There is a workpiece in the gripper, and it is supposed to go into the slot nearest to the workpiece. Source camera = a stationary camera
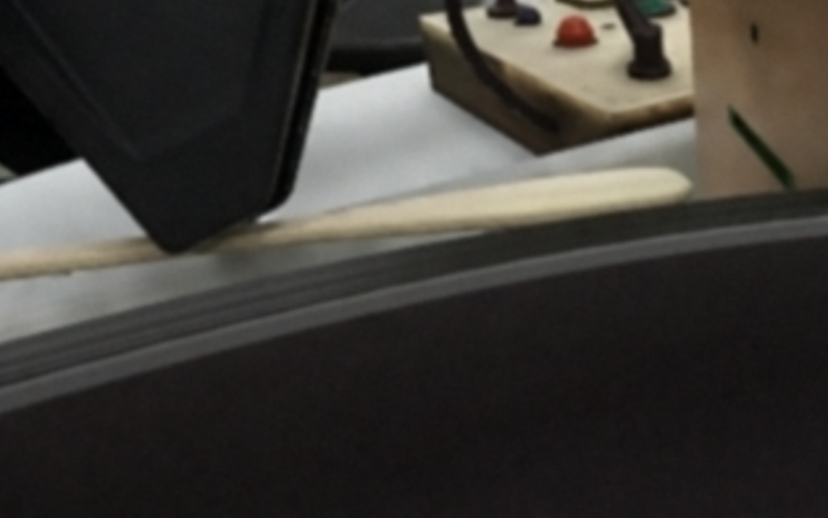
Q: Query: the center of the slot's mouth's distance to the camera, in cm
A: 13.7 cm

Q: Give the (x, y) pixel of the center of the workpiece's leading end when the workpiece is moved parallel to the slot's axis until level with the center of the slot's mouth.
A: (759, 170)

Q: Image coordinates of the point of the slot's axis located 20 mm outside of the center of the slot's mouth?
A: (631, 163)

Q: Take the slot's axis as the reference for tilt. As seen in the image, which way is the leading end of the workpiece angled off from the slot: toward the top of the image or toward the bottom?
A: bottom

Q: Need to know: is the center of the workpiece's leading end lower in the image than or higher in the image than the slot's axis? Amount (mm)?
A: Lower, 4.0 mm

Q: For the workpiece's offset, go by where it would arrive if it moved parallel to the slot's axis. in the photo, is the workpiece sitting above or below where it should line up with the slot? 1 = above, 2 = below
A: 2

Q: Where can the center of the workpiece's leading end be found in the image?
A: (685, 182)

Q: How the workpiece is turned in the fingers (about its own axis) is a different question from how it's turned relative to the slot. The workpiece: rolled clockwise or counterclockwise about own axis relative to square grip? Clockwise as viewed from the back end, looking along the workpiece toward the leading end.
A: Clockwise

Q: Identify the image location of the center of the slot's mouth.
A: (757, 146)

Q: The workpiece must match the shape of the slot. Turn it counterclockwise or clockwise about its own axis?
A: Clockwise

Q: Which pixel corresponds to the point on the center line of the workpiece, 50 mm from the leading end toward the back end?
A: (317, 227)
